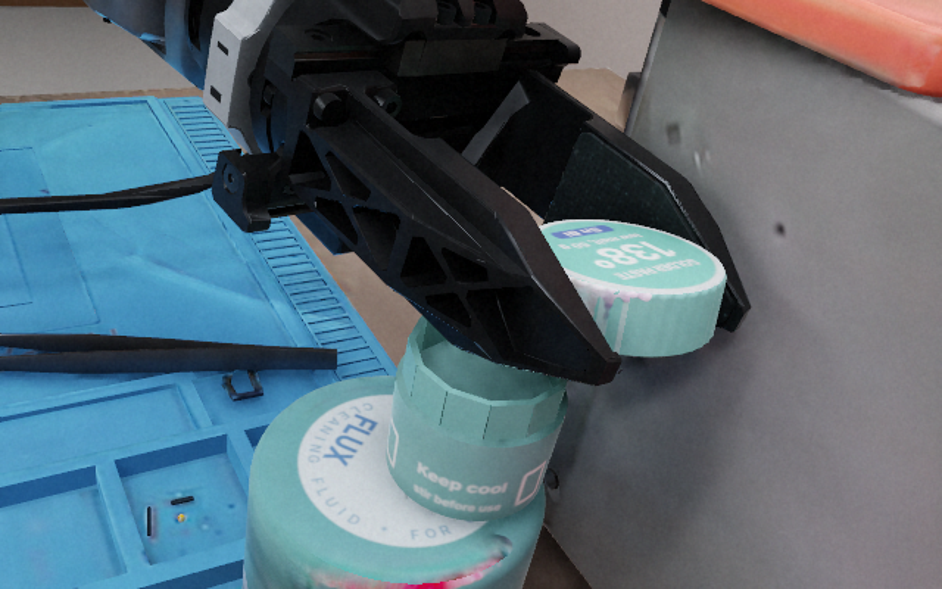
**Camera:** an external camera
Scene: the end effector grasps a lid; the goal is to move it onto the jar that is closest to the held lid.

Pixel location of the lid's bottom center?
(613, 311)

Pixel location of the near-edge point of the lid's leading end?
(605, 353)

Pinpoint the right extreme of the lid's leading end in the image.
(713, 330)

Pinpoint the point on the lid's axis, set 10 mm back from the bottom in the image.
(622, 263)

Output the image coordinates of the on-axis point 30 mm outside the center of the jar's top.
(523, 218)

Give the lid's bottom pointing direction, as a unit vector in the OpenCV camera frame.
[-0.11, 0.91, 0.39]

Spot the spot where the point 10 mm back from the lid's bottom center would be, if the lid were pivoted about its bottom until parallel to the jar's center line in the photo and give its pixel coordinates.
(627, 268)

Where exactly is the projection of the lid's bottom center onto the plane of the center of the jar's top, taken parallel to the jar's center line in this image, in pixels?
(597, 360)

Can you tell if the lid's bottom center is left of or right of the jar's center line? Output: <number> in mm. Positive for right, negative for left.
+20.5

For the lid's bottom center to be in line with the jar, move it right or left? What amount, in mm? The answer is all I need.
20.5 mm left

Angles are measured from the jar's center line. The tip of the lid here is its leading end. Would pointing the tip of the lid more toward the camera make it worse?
Yes

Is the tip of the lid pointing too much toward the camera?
Yes

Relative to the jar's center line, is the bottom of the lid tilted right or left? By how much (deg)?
6° right

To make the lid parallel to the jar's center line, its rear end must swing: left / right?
right

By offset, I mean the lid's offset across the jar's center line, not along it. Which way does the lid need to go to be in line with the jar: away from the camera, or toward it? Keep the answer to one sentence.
It needs to go toward the camera.

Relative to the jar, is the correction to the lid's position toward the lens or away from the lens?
Toward the lens

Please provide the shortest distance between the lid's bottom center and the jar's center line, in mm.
21.5
